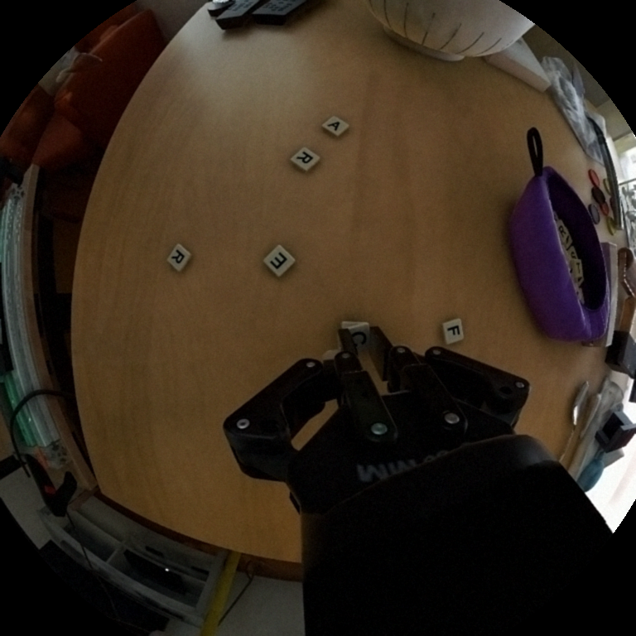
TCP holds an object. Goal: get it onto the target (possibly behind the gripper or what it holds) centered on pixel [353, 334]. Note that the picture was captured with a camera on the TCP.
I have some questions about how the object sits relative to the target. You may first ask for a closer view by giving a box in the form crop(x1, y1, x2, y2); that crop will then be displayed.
crop(290, 300, 390, 400)
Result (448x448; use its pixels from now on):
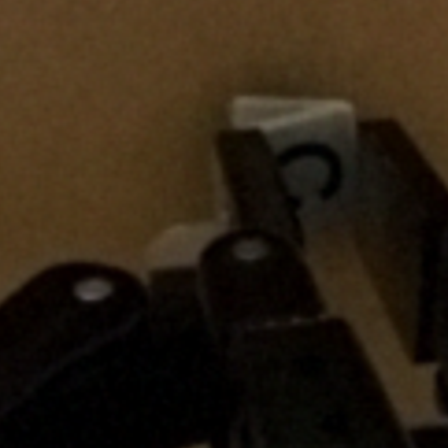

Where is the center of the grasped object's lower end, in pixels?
(300,168)

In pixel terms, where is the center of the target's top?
(285,155)

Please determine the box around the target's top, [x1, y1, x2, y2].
[227, 97, 342, 211]

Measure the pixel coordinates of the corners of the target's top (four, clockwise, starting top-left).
(232,97), (342,102), (336,211), (227,208)

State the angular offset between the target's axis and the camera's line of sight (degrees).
10°

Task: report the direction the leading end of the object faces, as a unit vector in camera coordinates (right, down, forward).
[-0.04, -0.25, 0.97]

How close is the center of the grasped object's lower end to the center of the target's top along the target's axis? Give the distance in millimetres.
Hard to tell when looking along the axis: roughly 14 to 34 mm. A look from the side would settle it.

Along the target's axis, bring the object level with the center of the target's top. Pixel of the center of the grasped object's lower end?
(286,154)

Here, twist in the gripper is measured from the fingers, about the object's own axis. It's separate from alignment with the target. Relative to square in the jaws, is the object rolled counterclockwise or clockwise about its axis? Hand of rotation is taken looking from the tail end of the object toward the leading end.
Counterclockwise

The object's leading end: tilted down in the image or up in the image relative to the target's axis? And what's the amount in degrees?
Unclear from this view: somewhere between 32° up and 4° down. I'd look again from closer, or from another side.

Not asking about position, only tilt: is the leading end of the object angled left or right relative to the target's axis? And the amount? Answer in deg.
Hard to tell from this view: probably between 20° left and 16° right. A closer look or another angle would help.

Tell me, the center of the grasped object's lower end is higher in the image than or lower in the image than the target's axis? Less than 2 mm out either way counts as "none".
none

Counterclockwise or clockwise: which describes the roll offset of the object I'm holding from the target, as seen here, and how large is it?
Counterclockwise, 17°.

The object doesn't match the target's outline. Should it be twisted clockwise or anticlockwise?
clockwise

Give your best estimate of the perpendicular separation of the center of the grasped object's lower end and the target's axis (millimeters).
0.3 mm
